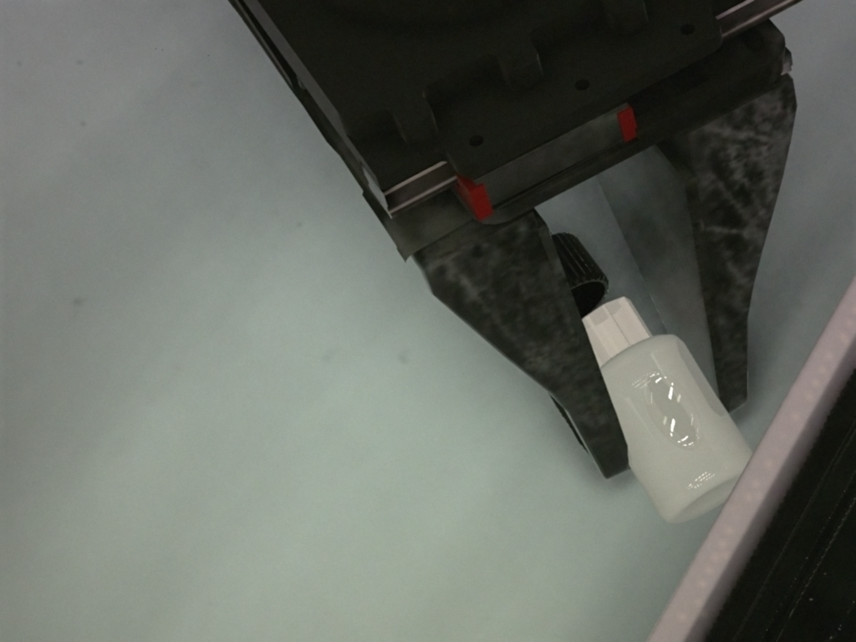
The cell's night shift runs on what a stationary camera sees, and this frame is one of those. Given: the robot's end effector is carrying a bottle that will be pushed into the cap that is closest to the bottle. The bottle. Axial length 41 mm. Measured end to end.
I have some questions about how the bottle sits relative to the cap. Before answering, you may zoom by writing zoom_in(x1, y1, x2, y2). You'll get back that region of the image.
zoom_in(420, 200, 800, 580)
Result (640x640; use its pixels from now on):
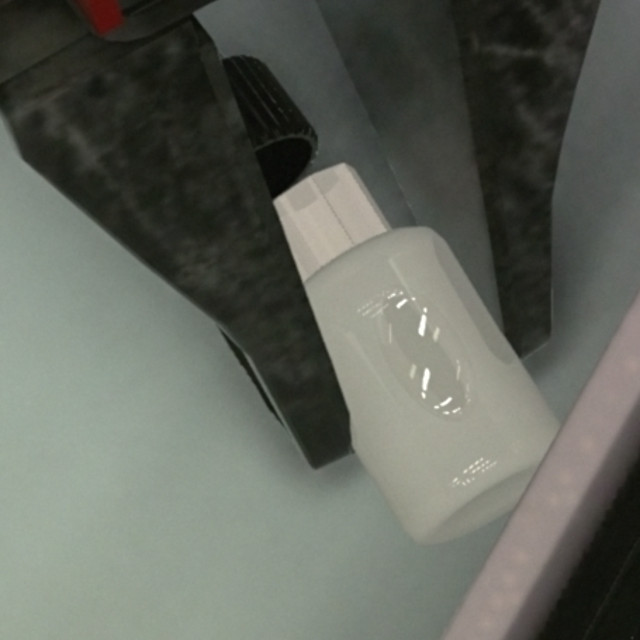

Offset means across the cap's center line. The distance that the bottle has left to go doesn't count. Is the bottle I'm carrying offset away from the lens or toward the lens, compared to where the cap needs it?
It's offset toward the lens.

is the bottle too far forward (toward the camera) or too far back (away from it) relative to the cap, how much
too far forward, 8 mm

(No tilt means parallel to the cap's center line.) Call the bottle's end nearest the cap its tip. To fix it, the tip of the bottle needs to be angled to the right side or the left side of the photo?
It needs to be angled to the left side.

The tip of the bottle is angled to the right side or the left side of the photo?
It is angled to the right side.

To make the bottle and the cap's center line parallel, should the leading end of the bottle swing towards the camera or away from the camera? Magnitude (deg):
9° away

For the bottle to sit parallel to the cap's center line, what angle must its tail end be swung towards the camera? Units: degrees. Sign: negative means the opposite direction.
9

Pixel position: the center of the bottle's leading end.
(306, 193)

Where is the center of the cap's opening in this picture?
(260, 177)

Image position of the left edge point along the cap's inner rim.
(211, 211)

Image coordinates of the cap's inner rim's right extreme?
(310, 142)

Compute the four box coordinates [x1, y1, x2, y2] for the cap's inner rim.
[209, 137, 311, 216]

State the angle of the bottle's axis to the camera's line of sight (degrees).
75

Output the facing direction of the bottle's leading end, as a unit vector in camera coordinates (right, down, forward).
[-0.49, -0.82, 0.28]

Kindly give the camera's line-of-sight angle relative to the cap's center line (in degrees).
66

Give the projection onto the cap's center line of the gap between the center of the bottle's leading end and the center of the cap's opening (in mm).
8

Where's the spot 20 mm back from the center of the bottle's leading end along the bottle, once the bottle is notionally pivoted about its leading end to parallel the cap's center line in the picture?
(401, 330)

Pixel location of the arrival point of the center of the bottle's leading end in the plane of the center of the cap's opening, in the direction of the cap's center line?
(267, 137)
